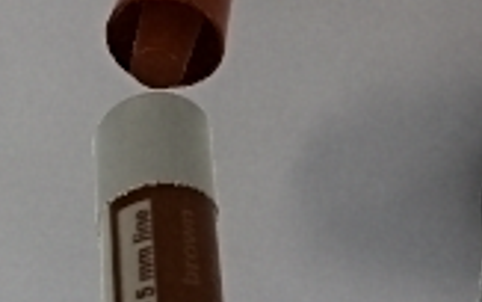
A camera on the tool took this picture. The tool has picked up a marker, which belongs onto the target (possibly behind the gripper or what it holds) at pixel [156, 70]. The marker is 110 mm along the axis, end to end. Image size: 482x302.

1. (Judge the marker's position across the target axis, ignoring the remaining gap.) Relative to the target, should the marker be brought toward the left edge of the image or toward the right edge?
It should be brought toward the left edge.

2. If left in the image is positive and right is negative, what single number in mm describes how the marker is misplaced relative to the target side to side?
-1.9 mm

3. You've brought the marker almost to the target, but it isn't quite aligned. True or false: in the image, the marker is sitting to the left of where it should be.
False

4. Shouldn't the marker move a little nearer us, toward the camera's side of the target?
Yes

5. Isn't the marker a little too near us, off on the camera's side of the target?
No

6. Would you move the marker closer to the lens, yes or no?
Yes

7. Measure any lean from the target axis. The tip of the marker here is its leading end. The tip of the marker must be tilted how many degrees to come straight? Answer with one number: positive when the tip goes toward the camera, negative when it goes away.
+3°

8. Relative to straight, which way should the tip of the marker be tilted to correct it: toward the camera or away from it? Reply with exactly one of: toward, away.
toward

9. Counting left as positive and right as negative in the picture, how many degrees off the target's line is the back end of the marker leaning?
-16°

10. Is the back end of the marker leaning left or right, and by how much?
Right, 16°

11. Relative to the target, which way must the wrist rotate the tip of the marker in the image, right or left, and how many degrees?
Right, 16 degrees
